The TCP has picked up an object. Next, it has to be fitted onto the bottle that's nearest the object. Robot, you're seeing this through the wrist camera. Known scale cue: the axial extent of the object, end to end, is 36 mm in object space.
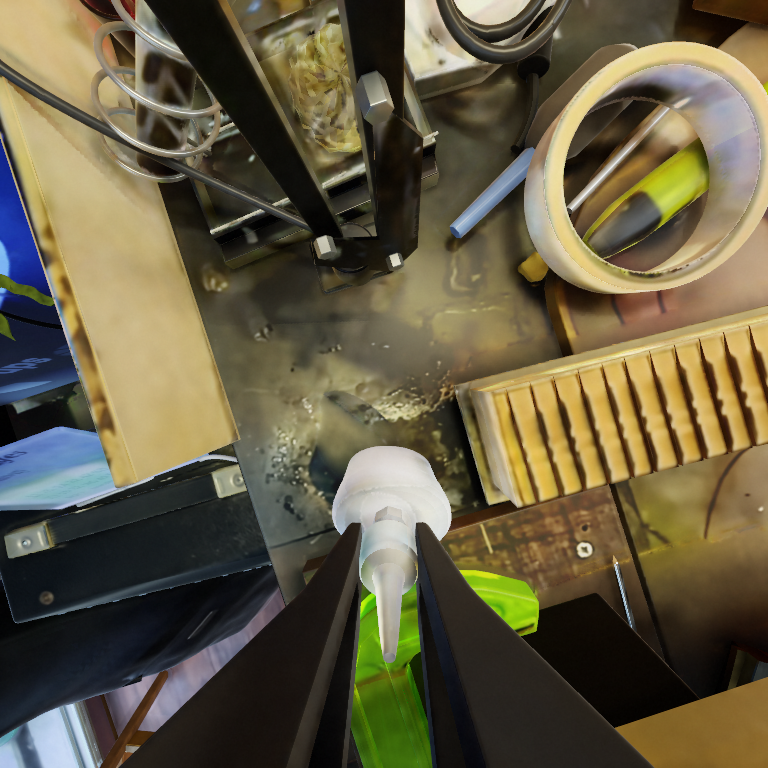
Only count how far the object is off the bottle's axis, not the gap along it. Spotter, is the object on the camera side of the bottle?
Yes
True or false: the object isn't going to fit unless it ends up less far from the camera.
False
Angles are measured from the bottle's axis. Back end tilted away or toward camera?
away
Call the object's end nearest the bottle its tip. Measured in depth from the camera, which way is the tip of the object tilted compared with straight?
Toward the camera
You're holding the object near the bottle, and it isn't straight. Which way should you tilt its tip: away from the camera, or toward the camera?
away
